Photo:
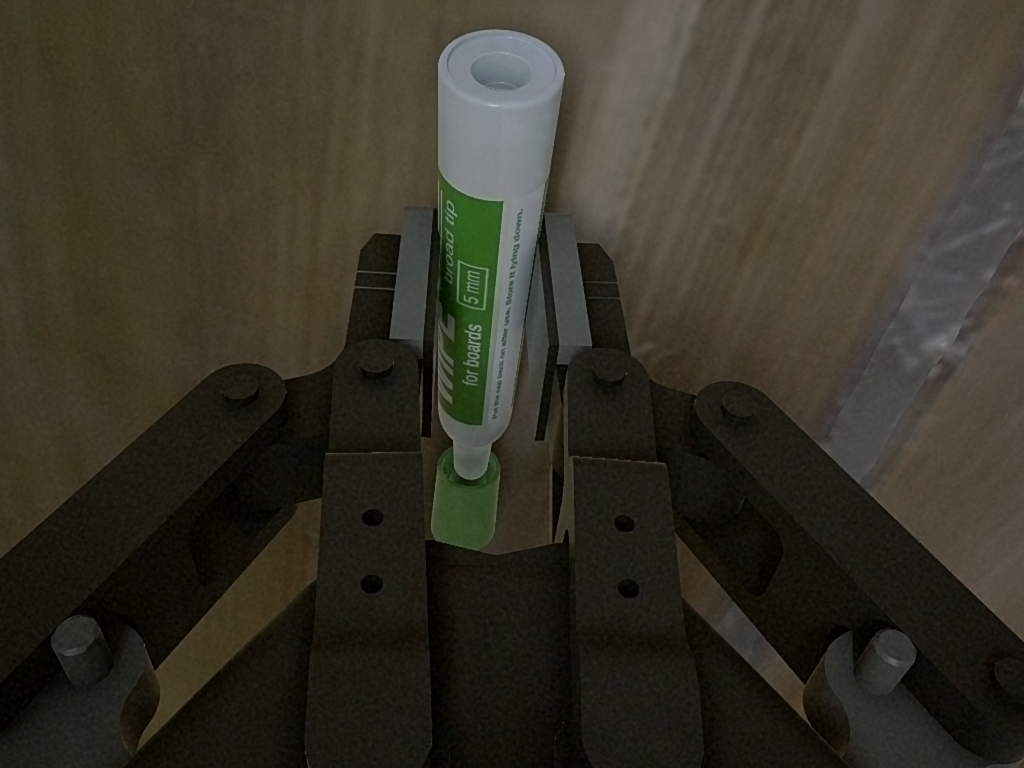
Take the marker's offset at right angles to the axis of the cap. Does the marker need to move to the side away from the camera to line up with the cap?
Yes
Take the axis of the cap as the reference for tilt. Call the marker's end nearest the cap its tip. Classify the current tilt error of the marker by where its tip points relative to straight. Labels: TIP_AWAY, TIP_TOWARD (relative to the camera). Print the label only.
TIP_AWAY
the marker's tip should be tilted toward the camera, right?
yes
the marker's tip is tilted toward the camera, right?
no
